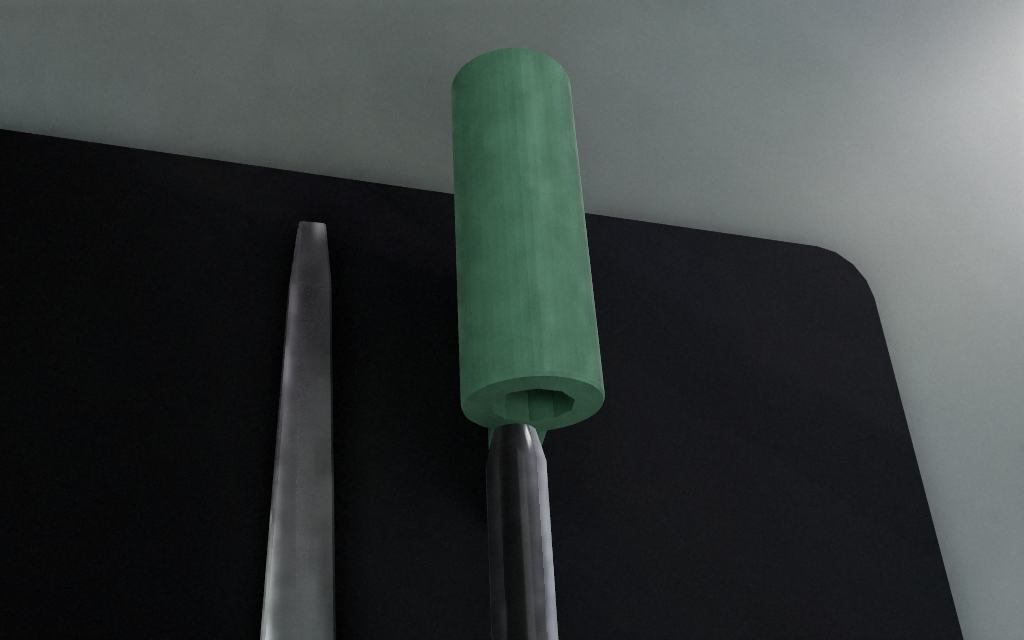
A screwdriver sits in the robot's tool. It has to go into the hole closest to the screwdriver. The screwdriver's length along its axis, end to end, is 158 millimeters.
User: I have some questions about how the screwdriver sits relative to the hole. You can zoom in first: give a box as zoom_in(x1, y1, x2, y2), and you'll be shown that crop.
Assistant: zoom_in(290, 320, 610, 640)
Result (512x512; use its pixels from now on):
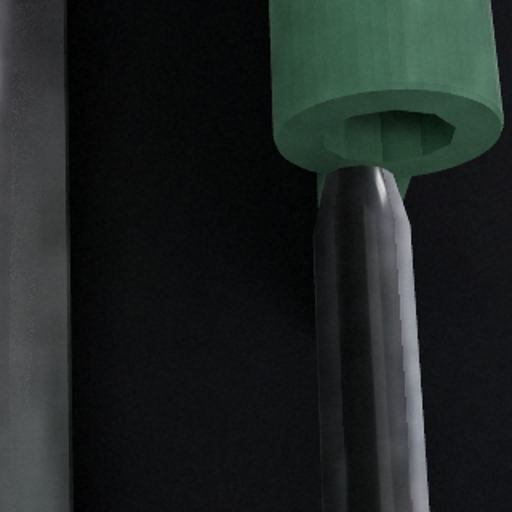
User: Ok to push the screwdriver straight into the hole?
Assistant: No. Shift the screwdriver 2.9 mm to the right and 2.0 mm away from the viewer. Then guide it straight in.
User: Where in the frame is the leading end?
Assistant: (358, 178)
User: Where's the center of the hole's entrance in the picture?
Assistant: (388, 137)
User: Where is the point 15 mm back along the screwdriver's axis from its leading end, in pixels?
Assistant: (367, 352)
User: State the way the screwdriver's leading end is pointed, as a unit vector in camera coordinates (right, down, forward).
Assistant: [-0.05, -0.88, 0.47]
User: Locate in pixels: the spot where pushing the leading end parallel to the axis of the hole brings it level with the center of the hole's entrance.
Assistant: (355, 130)
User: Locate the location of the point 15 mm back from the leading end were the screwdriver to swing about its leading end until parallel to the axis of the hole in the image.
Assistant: (368, 352)
